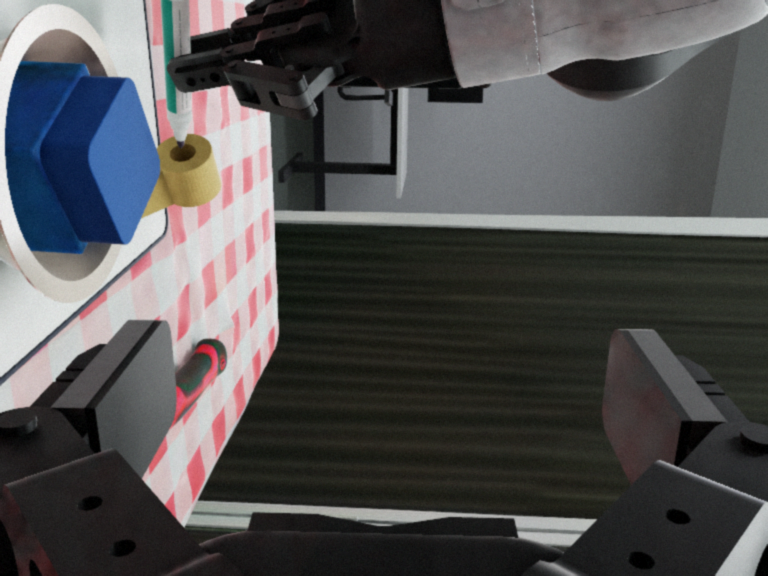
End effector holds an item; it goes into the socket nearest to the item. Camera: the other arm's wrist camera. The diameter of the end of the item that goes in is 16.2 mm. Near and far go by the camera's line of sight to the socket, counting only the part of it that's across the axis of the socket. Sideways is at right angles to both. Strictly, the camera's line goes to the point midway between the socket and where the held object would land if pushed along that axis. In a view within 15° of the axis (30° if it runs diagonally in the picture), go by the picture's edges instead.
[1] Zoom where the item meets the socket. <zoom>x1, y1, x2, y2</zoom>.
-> <zoom>130, 60, 240, 170</zoom>
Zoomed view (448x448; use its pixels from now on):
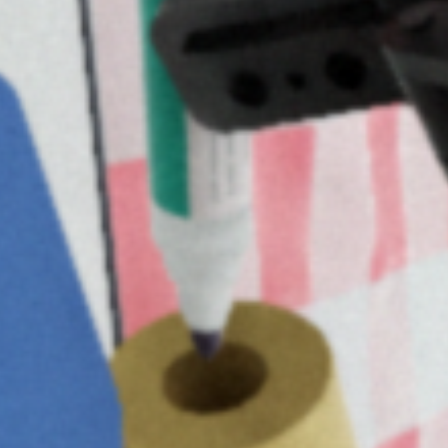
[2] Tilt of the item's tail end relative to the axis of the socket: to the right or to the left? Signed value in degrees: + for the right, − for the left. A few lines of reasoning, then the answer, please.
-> Leading end at (206, 358)
30 mm back along its center line: (201, 218)
If it were straight, that would be at (162, 218)
The difference has a component of 37.2 px to the right
At about 6.2 px/mm, that's 37.2 / 6.2 = 6.0 mm
Its tail end leans asin(6.0 / 30) = 12° that way, so its leading end points to the left
=> 12
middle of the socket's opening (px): (214, 377)
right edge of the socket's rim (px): (267, 363)
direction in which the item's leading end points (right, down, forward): [-0.18, 0.63, 0.76]
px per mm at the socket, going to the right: 5.9
